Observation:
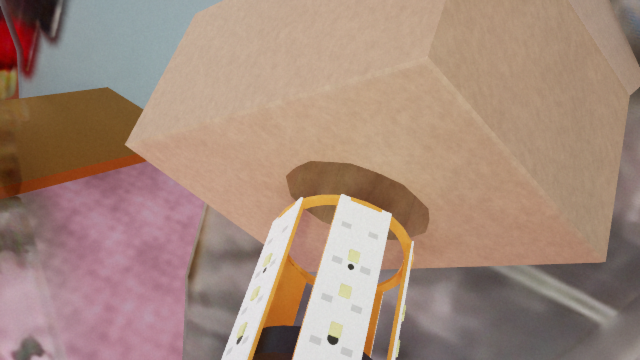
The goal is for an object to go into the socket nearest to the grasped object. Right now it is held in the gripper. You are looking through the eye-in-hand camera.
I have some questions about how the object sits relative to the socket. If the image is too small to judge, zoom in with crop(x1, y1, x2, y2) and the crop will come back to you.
crop(240, 80, 520, 360)
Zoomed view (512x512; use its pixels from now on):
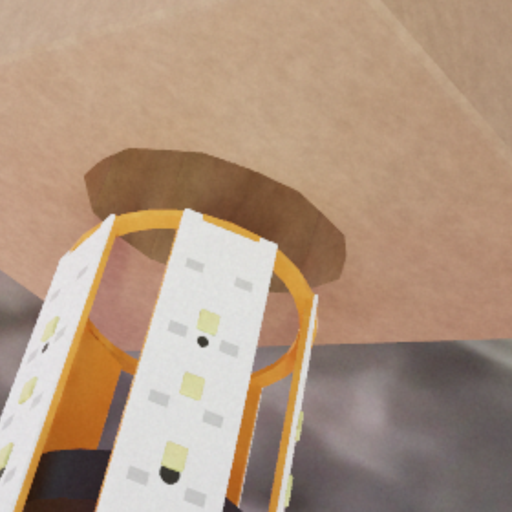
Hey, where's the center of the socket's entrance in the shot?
x=213, y=225
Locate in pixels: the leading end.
x=187, y=304
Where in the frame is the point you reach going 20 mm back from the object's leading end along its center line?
x=159, y=410
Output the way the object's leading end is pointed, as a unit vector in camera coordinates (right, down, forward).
[0.22, -0.67, 0.71]
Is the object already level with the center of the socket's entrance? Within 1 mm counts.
no
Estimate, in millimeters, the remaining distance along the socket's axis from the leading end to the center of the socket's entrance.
13 mm
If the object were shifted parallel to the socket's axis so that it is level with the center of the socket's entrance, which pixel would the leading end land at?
x=212, y=230
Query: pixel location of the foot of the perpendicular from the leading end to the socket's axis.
x=188, y=299
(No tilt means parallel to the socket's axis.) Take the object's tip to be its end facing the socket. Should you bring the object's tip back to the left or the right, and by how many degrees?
The right, 3°
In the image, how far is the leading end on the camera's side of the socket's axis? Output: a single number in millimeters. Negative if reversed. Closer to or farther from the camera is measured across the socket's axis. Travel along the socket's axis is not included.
-2
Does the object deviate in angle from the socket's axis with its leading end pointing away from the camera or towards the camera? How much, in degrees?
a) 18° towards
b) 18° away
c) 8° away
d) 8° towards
b
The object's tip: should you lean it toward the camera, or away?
toward
